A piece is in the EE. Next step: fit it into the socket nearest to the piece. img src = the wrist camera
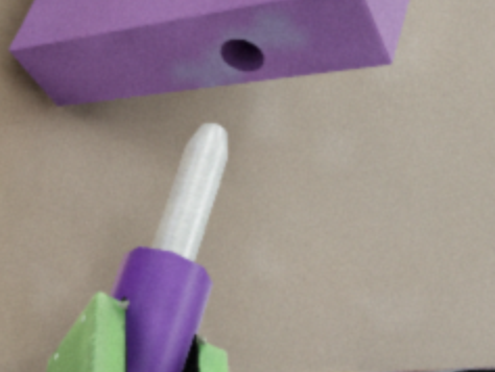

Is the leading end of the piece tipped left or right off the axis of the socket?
left
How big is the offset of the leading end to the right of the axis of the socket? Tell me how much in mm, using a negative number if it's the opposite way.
-0.1
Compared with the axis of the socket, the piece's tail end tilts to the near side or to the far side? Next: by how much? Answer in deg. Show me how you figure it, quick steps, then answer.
If it were straight, the piece would be seen about 55° from end-on
It's seen about 59° from end-on
Its tail end leans 59 - 55 = 4° to the far side, so its leading end points to the near side
=> 4° to the far side
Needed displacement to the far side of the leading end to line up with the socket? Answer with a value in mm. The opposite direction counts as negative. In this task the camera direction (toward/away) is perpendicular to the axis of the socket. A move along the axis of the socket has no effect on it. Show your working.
Leading end at [214, 129], socket at [242, 55]
Gap along the axis ≈ 21.4 mm
Pushed straight in, it lands at [239, 60]
Its miss has a component of 5.6 px to the far side
Scale that way ≈ 2.72 px/mm
Offset = 5.6 / 2.72 = 2.1 mm
=> -2.1
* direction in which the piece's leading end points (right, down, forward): [0.30, -0.89, 0.34]
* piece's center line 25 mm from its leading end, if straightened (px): [181, 218]
